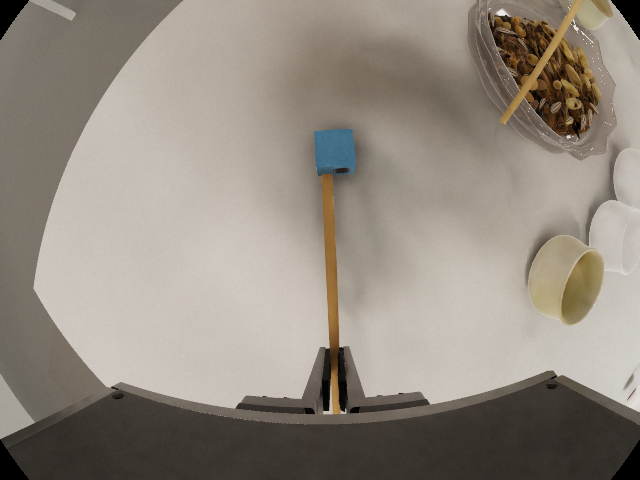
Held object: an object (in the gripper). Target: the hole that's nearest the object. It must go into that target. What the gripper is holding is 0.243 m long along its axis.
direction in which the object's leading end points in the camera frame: [-0.05, -1.00, 0.00]
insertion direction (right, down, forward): [-0.05, -1.00, 0.06]
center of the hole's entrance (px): (341, 170)
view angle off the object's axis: 76°
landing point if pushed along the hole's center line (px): (326, 173)
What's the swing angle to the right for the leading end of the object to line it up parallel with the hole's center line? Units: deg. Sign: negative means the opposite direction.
0
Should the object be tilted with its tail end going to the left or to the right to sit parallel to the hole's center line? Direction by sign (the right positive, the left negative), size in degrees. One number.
0
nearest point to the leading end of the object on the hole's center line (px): (341, 172)
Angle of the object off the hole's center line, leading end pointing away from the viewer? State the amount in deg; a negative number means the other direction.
-3
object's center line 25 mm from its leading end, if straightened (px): (328, 213)
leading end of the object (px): (326, 174)
